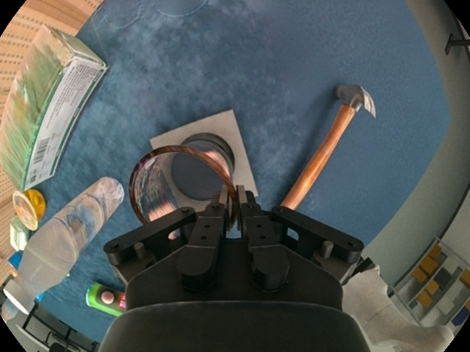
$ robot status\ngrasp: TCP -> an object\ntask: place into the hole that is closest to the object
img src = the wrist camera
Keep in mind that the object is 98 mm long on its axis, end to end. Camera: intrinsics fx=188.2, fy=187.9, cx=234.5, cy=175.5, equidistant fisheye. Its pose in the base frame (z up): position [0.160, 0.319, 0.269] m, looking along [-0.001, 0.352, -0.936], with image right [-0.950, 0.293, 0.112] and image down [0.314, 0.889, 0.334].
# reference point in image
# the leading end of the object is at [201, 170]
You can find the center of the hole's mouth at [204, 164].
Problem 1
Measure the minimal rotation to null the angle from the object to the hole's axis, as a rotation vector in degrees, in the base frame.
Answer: [-5, -7, 0]
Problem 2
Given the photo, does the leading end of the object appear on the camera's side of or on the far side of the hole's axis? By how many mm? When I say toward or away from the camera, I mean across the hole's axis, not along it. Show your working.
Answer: Leading end at [201, 170], hole at [204, 164]
Gap along the axis ≈ 15.3 mm
Pushed straight in, it lands at [201, 167]
Its miss has a component of 3.8 px away from the camera
Scale that way ≈ 0.72 px/mm
Offset = 3.8 / 0.72 = 5.3 mm
Final answer: 5.3 mm to the far side
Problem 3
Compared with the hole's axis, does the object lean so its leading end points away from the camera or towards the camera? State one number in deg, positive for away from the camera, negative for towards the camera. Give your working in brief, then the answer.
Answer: Leading end at [201, 170]
50 mm back along its center line: [191, 184]
If it were straight, that would be at [198, 186]
The difference has a component of 0.7 px towards the camera
At about 0.91 px/mm, that's 0.7 / 0.91 = 0.8 mm
Its rear end leans asin(0.8 / 50) = 1° that way, so its leading end points away from the camera
Final answer: 1
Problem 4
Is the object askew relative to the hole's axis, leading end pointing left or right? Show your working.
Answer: Leading end at [201, 170]
50 mm back along its center line: [191, 184]
If it were straight, that would be at [198, 186]
The difference has a component of 6.9 px left
At about 0.98 px/mm, that's 6.9 / 0.98 = 7.0 mm
Its rear end leans asin(7.0 / 50) = 8° that way, so its leading end points right
Final answer: Right
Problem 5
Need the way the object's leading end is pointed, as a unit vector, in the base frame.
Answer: [-0.12, 0.08, -0.99]
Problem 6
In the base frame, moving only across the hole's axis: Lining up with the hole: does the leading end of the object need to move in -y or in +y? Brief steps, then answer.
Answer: Move right ≈ 2.9 mm, along [-0.87, 0.49, 0.00]
Move away from the camera ≈ -5.3 mm, along [0.49, 0.87, 0.00]
y: 2.9 × 0.49 + -5.3 × 0.87 = -3.2 mm
Final answer: -y
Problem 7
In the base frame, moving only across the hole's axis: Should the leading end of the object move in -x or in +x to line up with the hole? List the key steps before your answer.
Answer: Move right ≈ 2.9 mm, along [-0.87, 0.49, 0.00]
Move away from the camera ≈ -5.3 mm, along [0.49, 0.87, 0.00]
x: 2.9 × -0.87 + -5.3 × 0.49 = -5.1 mm
Final answer: -x
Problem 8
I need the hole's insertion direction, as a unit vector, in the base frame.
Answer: [0.00, 0.00, -1.00]
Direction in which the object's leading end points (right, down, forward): [0.02, -0.29, 0.96]
